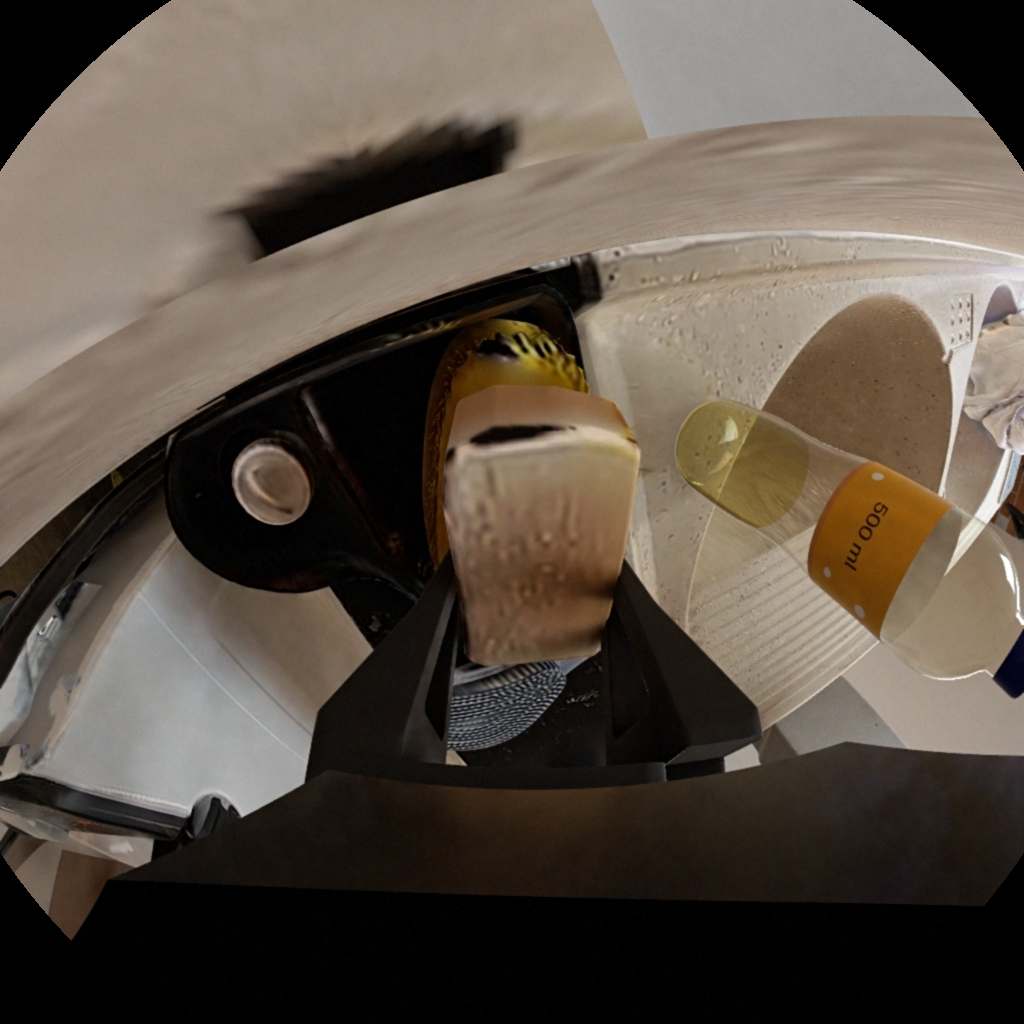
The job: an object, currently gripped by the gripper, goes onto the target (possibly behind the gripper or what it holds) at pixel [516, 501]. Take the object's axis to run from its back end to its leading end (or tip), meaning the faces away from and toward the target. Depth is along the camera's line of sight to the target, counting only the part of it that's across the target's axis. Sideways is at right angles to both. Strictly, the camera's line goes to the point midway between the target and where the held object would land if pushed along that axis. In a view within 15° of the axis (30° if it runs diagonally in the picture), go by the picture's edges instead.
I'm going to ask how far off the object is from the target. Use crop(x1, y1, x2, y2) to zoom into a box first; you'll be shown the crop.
crop(150, 280, 690, 820)
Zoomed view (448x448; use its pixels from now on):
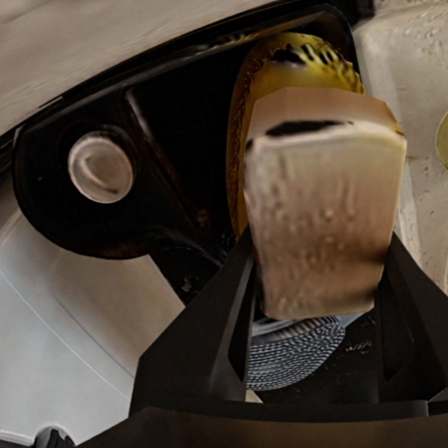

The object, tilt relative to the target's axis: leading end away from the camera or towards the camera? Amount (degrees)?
towards, 3°

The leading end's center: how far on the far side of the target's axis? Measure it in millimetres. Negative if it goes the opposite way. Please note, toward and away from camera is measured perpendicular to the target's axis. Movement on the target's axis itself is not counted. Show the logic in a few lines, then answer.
Leading end at (317, 193), target at (304, 184)
Gap along the axis ≈ 20.7 mm
Pushed straight on, it lands at (304, 172)
Its miss has a component of 9.8 px towards the camera
Scale that way ≈ 1.98 px/mm
Offset = 9.8 / 1.98 = 4.9 mm
Answer: -4.9
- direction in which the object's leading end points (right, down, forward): [0.02, -0.62, 0.78]
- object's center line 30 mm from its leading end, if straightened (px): (342, 235)
